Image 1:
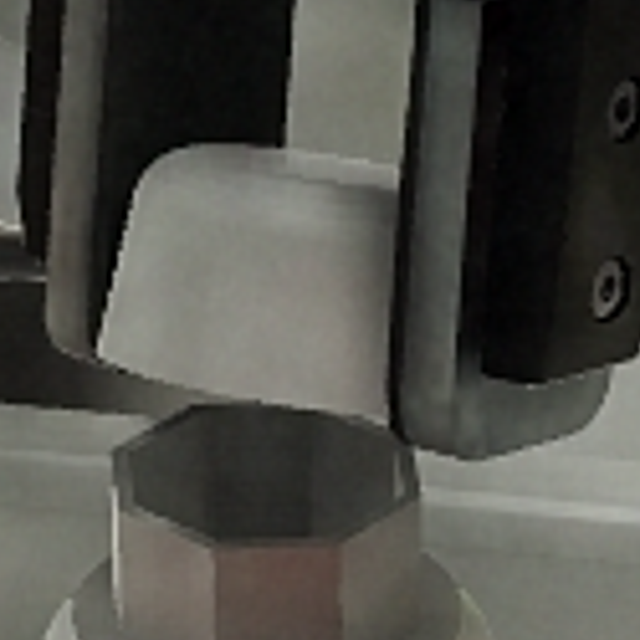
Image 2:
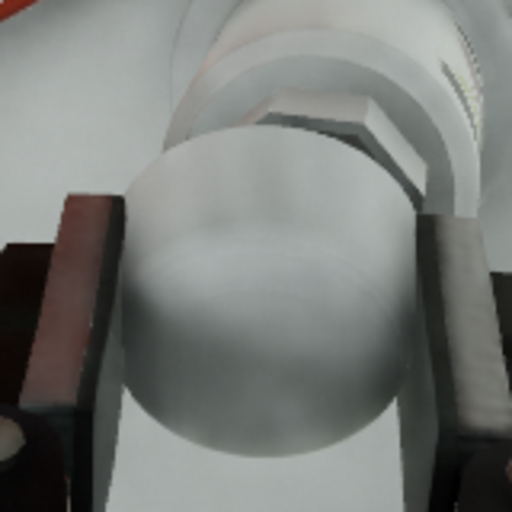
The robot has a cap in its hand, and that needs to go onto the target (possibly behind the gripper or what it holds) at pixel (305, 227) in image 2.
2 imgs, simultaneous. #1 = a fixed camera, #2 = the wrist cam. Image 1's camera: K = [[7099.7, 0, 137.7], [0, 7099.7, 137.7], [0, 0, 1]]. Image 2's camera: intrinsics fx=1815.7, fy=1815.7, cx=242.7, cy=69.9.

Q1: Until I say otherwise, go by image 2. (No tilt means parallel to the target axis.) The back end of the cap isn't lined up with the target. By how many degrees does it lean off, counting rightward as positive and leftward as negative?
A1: +10°
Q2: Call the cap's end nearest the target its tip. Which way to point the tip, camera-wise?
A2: Away from the camera.
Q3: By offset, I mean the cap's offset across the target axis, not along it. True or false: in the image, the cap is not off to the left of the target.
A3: False
